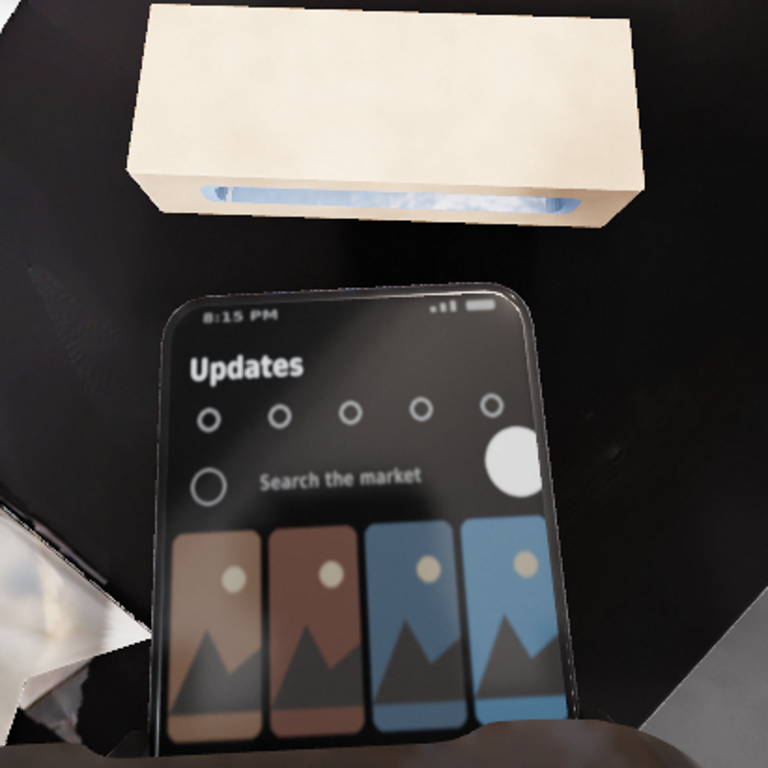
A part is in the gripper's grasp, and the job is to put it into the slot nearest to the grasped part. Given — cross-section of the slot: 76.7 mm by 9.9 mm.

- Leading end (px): (346, 290)
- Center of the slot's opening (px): (389, 200)
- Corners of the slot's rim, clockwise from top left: (211, 186), (570, 198), (557, 213), (220, 201)
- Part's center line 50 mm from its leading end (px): (357, 551)
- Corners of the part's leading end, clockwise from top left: (182, 295), (508, 278), (501, 286), (191, 302)
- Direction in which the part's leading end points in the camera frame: [-0.05, -0.96, 0.29]
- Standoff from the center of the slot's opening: 21.0 mm
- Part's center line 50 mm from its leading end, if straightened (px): (334, 552)
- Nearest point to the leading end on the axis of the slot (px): (387, 293)
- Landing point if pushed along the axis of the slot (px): (350, 196)
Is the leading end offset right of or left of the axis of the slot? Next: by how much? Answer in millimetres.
Left, 8.7 mm
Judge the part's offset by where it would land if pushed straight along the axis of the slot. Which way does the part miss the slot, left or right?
left
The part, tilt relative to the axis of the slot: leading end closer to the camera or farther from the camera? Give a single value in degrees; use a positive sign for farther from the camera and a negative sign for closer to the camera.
-1.2
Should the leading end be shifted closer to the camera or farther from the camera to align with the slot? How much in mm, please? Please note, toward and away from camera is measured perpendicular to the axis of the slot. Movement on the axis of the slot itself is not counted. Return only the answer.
Farther, 1.7 mm
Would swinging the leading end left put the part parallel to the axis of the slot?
No
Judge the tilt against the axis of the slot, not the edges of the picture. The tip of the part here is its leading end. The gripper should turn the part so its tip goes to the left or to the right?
So the tip goes to the right.
